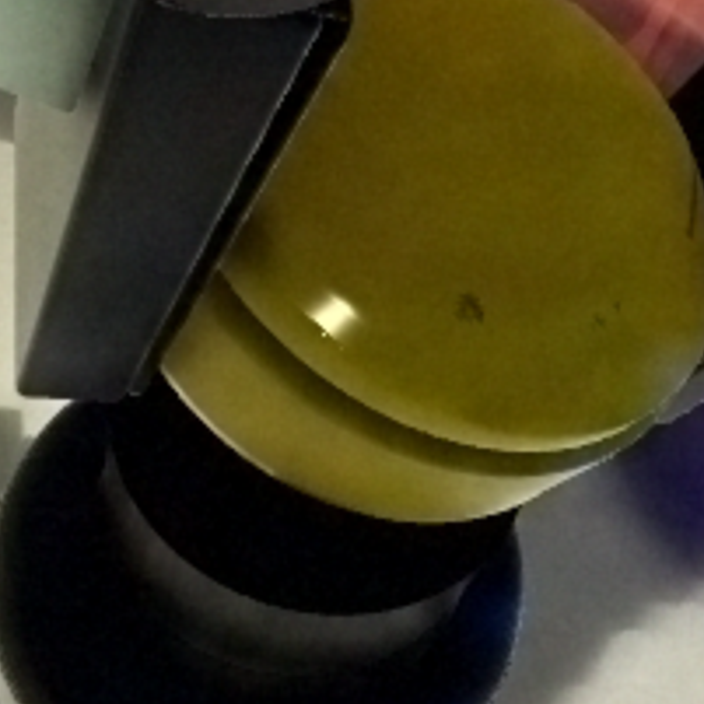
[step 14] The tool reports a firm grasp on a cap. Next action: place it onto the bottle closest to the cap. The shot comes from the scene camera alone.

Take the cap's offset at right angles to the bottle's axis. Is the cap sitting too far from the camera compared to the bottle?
Yes

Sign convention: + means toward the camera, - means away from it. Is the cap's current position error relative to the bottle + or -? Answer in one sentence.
The error is -.

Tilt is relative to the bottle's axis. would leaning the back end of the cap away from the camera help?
yes

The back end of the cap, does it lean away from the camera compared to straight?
No
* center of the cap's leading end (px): x=398, y=266
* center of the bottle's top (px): x=337, y=414
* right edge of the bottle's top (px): x=529, y=490
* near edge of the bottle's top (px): x=258, y=602
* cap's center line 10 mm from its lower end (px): x=458, y=193
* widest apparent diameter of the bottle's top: 430 px
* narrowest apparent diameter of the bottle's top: 356 px
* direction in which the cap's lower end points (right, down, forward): [-0.52, 0.40, 0.75]
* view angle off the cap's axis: 39.8°
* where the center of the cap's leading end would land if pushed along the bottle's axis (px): x=372, y=329
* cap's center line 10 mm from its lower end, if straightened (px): x=436, y=175
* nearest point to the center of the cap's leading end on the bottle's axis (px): x=362, y=355
